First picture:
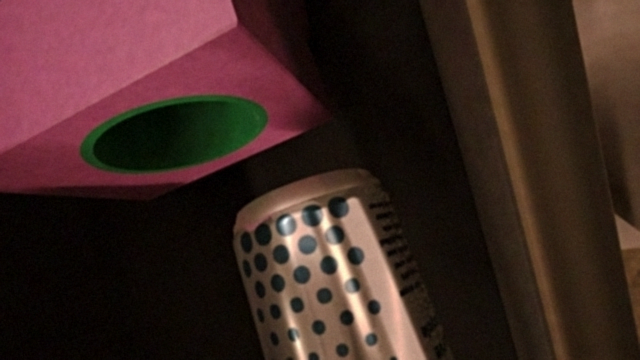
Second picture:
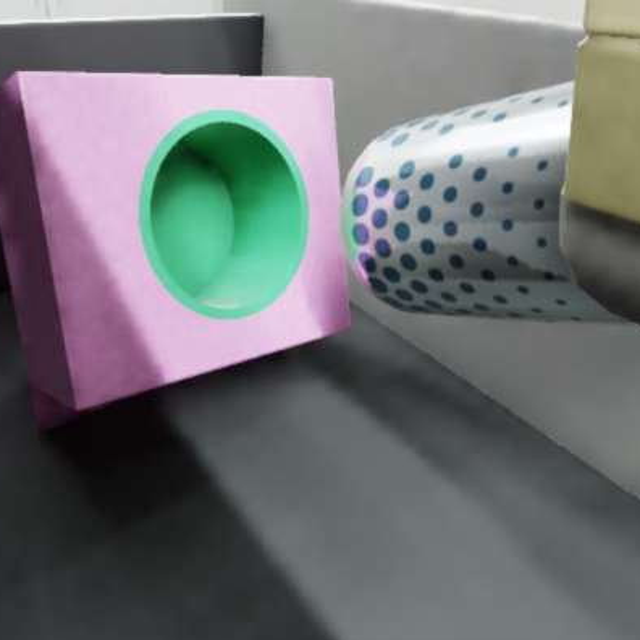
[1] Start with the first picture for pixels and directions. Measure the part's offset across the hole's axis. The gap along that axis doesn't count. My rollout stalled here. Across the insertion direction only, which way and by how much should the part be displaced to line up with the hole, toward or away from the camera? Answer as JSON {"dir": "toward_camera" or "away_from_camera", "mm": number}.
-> {"dir": "away_from_camera", "mm": 8.7}

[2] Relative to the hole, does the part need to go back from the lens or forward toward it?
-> Back from the lens, 8.7 mm.

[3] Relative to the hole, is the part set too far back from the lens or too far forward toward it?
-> Too far forward toward the lens, 8.7 mm.

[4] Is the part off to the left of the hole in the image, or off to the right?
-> It's off to the right.
